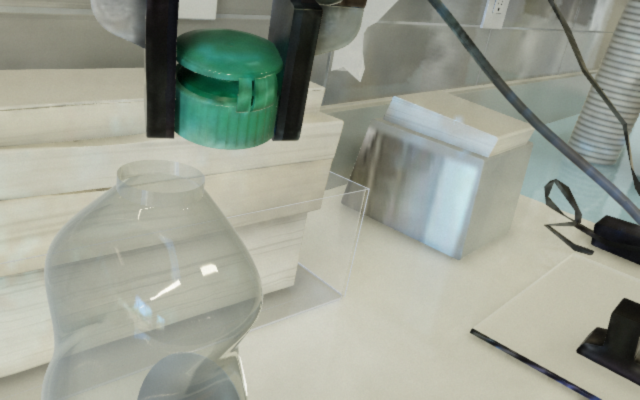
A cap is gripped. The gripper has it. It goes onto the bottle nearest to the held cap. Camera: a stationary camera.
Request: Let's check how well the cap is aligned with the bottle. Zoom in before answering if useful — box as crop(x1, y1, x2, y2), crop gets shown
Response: crop(60, 20, 350, 310)
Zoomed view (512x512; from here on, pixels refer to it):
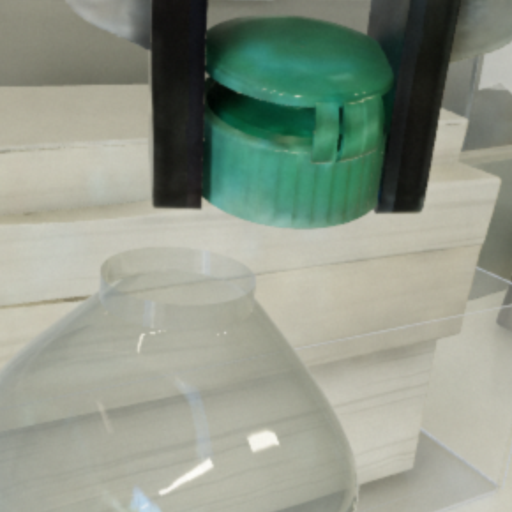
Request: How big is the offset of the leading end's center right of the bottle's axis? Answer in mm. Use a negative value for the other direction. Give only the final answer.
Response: 15.0
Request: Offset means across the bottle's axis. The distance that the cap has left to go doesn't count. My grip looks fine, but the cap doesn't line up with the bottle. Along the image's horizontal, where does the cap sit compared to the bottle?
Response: To the right of it.
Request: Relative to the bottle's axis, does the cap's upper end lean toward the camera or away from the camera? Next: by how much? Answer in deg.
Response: 13 degrees toward
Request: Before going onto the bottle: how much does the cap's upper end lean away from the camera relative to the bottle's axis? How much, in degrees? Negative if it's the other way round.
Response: -13
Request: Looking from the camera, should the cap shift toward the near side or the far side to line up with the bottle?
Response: Near side
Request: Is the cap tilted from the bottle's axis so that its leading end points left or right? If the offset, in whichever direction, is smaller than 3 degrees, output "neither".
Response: neither
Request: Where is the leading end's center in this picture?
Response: (287, 177)
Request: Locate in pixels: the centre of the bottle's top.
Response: (178, 299)
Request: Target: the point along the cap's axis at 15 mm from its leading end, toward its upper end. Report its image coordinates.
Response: (295, 88)
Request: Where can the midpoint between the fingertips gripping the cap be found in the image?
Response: (285, 185)
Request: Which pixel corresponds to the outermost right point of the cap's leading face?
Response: (383, 186)
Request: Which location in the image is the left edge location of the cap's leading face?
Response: (189, 168)
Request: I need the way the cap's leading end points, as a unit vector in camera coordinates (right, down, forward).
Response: [-0.17, 0.79, 0.58]
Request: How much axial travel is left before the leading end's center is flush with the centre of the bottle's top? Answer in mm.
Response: 20.2 mm
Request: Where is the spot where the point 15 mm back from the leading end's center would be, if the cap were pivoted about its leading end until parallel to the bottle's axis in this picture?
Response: (298, 81)
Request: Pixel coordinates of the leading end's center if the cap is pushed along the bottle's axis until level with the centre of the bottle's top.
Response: (275, 296)
